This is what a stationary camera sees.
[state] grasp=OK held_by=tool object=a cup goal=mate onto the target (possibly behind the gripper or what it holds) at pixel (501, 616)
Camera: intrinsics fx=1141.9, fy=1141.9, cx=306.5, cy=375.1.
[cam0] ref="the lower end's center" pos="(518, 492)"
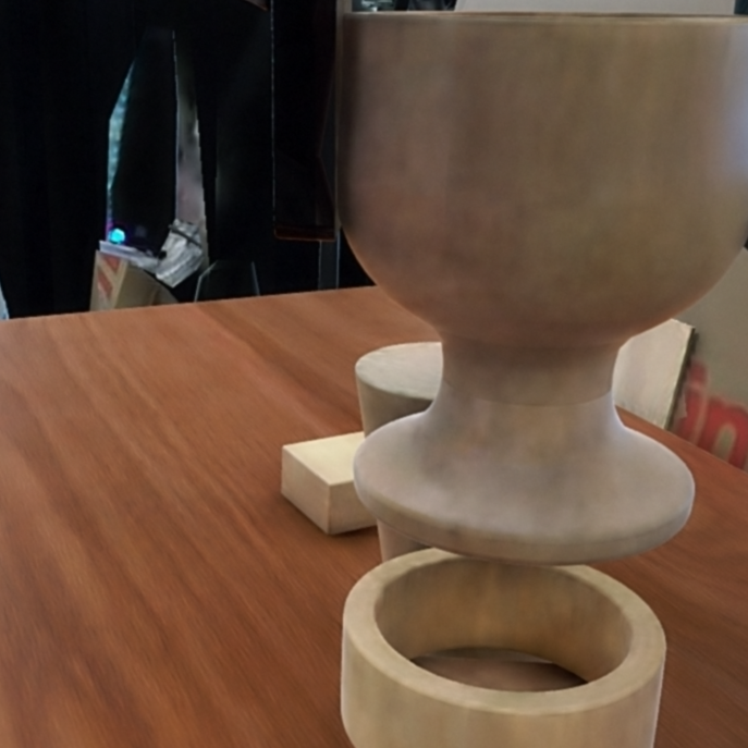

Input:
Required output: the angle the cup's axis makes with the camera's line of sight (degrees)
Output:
66.3°
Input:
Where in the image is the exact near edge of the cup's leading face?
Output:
(512, 569)
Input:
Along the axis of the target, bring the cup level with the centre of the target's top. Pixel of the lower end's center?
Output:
(509, 604)
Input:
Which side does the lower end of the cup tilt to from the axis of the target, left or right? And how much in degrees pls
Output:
right, 0.5°
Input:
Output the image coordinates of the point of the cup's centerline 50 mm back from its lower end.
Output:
(546, 84)
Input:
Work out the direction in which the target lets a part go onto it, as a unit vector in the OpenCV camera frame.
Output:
[-0.01, 0.95, 0.32]
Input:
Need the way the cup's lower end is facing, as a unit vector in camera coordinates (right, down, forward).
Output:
[-0.01, 0.95, 0.31]
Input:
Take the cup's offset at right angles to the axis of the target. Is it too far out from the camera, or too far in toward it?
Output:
Too far out from the camera, 3.2 mm.
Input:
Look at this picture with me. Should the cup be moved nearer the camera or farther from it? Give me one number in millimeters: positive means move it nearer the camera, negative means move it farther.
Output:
+3.2 mm
